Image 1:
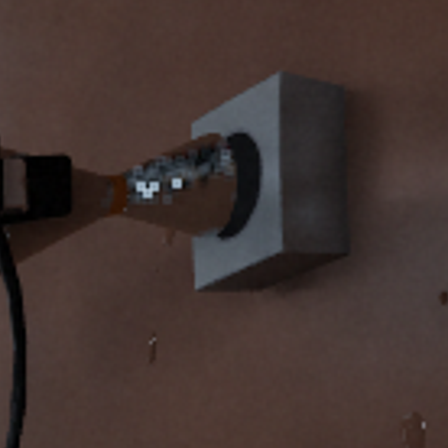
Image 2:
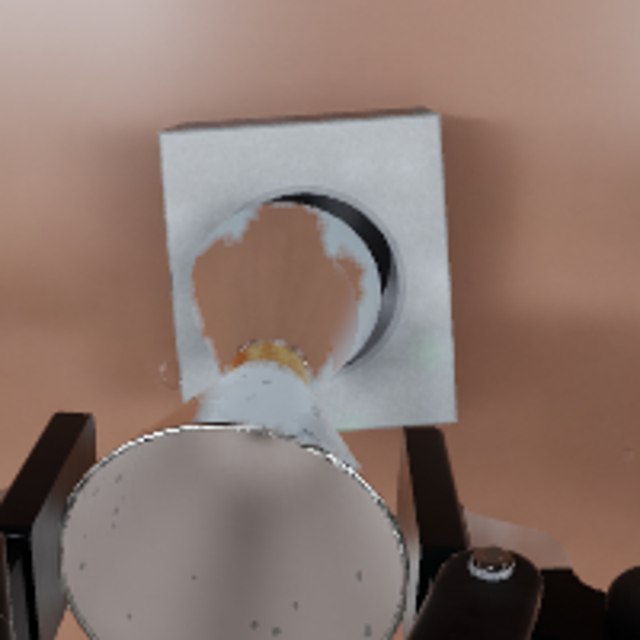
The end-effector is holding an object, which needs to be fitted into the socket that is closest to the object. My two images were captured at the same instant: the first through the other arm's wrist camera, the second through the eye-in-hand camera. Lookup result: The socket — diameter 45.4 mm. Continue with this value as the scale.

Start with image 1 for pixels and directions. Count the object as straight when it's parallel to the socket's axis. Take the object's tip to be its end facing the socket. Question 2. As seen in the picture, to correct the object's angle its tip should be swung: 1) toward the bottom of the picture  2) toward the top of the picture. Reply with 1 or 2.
1
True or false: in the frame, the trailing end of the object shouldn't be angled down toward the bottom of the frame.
True
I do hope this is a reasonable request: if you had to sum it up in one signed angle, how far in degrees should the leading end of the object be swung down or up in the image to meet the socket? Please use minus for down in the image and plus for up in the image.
-7.5°
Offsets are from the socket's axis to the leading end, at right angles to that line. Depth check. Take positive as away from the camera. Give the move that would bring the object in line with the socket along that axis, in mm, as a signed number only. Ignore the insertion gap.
-4.2
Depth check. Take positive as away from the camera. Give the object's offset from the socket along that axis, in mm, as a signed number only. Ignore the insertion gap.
+4.2
